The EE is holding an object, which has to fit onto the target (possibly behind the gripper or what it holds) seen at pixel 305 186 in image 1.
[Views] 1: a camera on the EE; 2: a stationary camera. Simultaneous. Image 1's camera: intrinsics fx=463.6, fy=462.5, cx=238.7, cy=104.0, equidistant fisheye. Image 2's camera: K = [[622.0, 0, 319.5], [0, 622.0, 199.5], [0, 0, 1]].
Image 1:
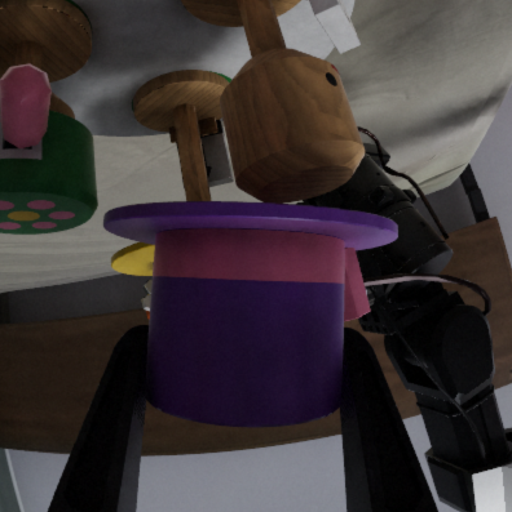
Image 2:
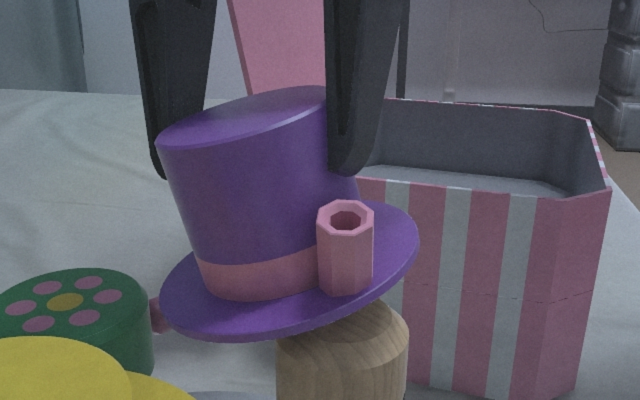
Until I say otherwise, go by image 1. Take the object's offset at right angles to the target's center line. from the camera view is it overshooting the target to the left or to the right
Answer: to the left
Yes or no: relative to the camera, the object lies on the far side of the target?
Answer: No
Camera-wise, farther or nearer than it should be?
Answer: Nearer
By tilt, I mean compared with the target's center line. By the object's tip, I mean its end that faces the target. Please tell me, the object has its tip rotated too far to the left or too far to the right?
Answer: Too far to the right.
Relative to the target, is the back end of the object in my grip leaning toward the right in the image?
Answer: No
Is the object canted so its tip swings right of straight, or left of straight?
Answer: Right
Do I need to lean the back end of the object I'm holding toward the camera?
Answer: Yes.
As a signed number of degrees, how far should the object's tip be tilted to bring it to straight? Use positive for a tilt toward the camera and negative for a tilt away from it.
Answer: -4°
